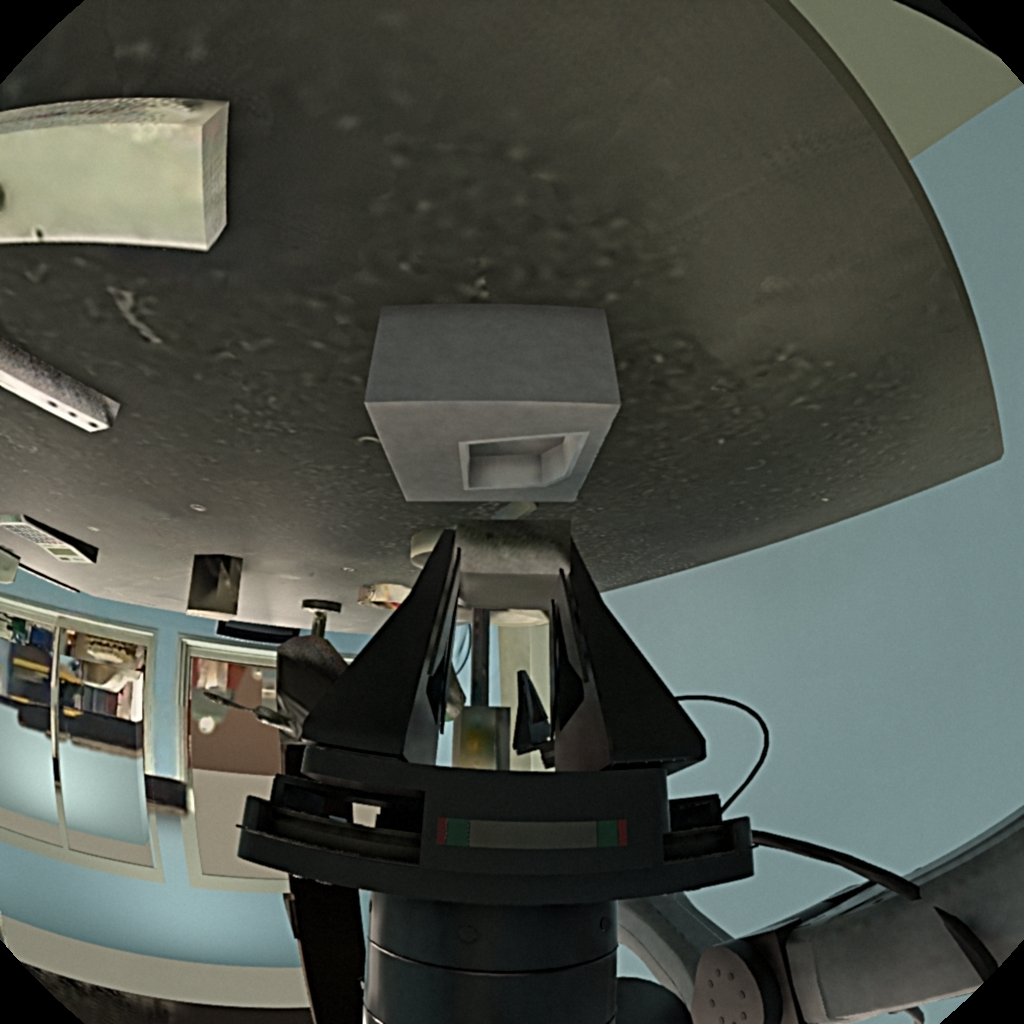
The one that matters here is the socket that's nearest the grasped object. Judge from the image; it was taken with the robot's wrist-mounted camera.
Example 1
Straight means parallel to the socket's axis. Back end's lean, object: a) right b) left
b
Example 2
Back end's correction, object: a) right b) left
a
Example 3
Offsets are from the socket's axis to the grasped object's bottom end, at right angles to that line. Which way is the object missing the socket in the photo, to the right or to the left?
It's missing it to the left.
